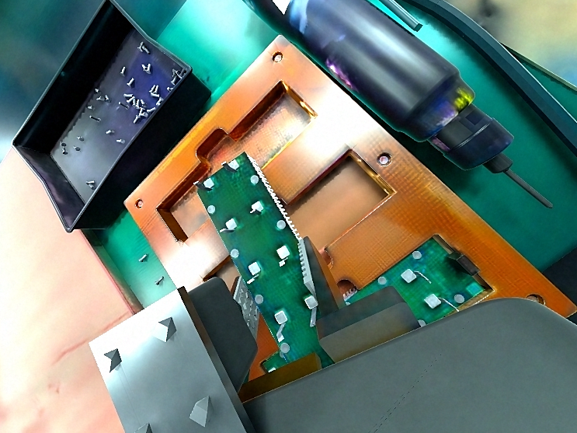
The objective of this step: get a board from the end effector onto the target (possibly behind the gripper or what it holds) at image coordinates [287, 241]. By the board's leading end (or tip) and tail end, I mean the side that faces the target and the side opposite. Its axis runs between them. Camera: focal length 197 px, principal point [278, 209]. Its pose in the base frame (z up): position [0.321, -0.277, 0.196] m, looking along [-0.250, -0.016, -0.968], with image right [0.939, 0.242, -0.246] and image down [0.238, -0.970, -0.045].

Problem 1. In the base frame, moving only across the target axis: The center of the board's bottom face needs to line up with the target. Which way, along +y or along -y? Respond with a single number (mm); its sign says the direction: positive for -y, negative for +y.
-18
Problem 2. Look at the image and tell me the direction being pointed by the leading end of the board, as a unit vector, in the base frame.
[-0.01, 0.01, -1.00]
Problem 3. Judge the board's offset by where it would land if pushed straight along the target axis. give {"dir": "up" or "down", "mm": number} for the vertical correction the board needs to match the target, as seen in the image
{"dir": "up", "mm": 19}
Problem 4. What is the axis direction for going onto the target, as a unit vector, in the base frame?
[0.00, 0.00, -1.00]
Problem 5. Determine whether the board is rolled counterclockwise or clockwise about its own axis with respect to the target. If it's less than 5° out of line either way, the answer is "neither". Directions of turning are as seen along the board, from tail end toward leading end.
Clockwise
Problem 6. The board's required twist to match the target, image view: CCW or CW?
CCW
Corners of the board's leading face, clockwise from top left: [210, 192], [255, 160], [382, 372], [320, 397]
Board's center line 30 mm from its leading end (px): [275, 286]
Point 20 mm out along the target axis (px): [281, 244]
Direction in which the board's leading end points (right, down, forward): [0.24, 0.04, 0.97]
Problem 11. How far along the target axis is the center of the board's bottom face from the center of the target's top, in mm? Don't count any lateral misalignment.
Can't tell exactly from nearly end-on: roughly 11 to 29 mm. A side view would settle it.
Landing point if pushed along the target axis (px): [291, 264]
